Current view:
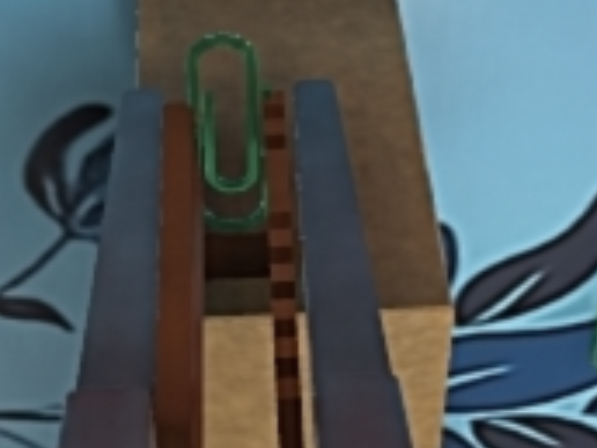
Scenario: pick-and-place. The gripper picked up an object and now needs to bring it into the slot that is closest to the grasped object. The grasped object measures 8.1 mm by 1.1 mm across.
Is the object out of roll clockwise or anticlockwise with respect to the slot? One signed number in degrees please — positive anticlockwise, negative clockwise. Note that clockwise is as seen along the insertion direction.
-3
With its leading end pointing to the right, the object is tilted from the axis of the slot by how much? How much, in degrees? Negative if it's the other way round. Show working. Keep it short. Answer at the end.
Leading end at (232, 229)
20 mm back along its center line: (230, 101)
If it were straight, that would be at (231, 91)
The difference has a component of 1.4 px to the left
At about 10.33 px/mm, that's 1.4 / 10.33 = 0.1 mm
Its rear end leans asin(0.1 / 20) = 0° that way
Final answer: 0
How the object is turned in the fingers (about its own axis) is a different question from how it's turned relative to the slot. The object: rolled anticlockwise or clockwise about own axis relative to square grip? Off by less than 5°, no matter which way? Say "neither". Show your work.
Across its leading end, its midline runs from (204, 229) to (261, 228)
Square in the fingers, that would run from (204, 230) to (261, 228)
So it's rolled about 1° clockwise
Final answer: neither
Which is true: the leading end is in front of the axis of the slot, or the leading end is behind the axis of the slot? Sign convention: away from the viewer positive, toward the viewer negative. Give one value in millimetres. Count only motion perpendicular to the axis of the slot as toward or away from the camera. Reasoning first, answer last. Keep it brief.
Leading end at (232, 229), slot at (237, 256)
Gap along the axis ≈ 1.9 mm
Pushed straight in, it lands at (233, 241)
Its miss has a component of 14.4 px away from the viewer
Scale that way ≈ 7.69 px/mm
Offset = 14.4 / 7.69 = 1.9 mm
Final answer: 1.9
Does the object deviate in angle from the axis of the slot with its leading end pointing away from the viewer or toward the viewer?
Away
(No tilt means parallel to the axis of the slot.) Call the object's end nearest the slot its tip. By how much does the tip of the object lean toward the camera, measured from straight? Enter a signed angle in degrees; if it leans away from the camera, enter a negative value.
-4°
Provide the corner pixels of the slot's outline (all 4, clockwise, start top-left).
(175, 237), (296, 231), (300, 275), (176, 281)
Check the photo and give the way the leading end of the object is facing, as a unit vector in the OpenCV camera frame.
[0.01, 0.78, 0.62]
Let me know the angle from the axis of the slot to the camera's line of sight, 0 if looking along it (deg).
40
